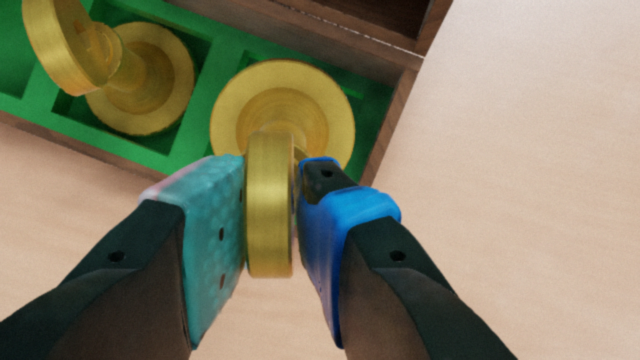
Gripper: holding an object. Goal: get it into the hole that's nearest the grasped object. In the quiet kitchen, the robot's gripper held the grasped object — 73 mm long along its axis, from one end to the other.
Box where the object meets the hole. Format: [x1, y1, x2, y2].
[150, 0, 510, 360]
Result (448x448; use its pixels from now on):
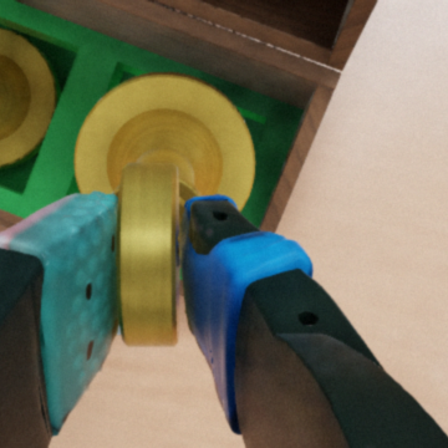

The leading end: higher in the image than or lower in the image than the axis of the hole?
lower

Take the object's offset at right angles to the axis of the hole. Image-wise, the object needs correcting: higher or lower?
Higher

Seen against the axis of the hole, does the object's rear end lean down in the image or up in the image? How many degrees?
down, 19.8 degrees

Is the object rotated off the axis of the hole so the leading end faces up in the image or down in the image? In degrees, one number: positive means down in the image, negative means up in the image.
-19.8

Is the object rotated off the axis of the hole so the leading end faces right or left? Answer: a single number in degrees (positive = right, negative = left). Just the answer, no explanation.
-3.2

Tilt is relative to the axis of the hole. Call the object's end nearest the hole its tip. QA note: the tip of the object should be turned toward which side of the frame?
Right

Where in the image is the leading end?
[165, 159]

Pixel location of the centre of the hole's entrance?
[163, 164]

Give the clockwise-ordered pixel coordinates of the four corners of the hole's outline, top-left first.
[117, 60], [267, 117], [209, 269], [59, 210]

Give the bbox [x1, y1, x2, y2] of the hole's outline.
[59, 60, 267, 269]

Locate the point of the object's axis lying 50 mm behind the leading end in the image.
[154, 234]

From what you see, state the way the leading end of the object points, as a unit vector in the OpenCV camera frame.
[-0.02, -0.33, 0.95]

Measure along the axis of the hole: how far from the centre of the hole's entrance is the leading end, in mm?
Hard to tell when looking along the axis: about 26 to 47 mm. A look from the side would help.

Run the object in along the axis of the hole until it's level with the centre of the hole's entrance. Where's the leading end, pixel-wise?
[176, 170]

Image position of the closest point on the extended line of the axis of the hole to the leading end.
[149, 152]

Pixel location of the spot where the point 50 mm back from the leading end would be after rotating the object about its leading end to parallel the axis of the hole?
[135, 129]
